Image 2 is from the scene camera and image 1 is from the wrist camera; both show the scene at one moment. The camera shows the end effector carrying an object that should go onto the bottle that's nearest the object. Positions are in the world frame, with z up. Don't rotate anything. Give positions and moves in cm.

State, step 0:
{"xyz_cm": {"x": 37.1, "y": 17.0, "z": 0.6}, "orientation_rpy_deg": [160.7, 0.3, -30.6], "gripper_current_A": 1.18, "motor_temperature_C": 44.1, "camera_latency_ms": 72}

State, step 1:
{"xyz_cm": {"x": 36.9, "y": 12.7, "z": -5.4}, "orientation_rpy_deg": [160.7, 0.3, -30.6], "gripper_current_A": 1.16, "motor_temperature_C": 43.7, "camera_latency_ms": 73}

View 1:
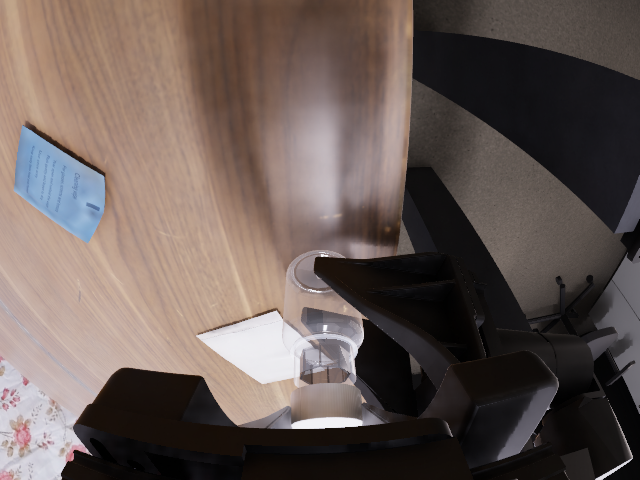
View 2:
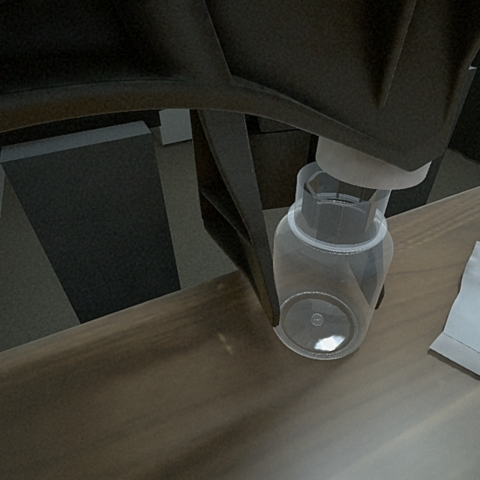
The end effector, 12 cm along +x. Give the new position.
{"x": 48.9, "y": 12.7, "z": -5.4}
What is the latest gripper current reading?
1.16 A
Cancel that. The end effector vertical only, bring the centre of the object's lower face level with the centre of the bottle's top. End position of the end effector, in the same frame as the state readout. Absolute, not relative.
{"x": 36.9, "y": 12.7, "z": -6.0}
